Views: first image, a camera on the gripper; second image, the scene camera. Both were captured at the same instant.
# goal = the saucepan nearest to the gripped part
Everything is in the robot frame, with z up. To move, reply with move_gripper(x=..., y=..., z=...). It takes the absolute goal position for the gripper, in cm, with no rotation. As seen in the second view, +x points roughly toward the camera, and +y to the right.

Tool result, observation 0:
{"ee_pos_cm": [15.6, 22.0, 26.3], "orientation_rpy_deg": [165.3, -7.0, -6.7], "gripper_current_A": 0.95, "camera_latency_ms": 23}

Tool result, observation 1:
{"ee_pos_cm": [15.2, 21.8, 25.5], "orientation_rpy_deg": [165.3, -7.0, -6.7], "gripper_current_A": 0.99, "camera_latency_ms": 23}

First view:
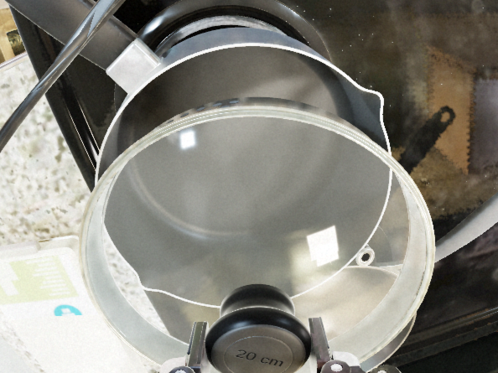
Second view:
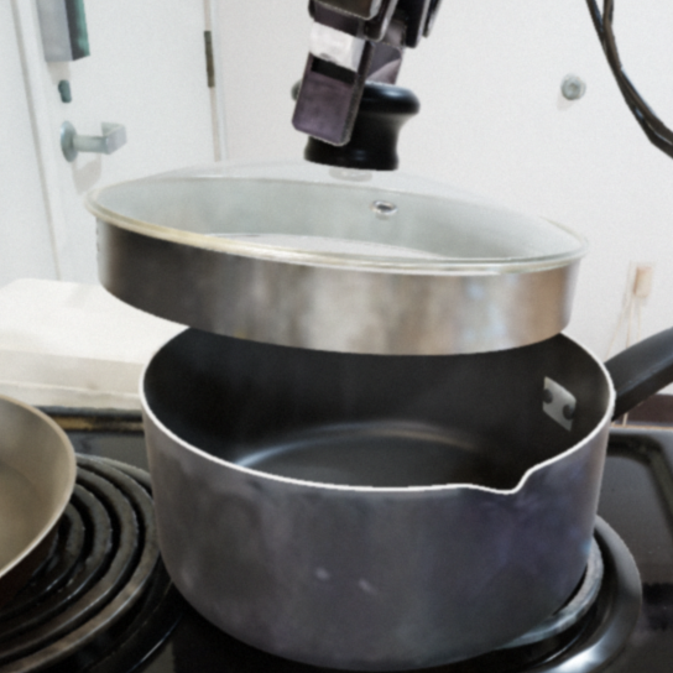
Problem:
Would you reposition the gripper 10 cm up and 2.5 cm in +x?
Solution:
move_gripper(x=17.7, y=21.8, z=35.5)

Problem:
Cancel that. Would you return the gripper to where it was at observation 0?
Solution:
move_gripper(x=15.6, y=22.0, z=26.3)

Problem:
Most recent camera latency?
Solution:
23 ms
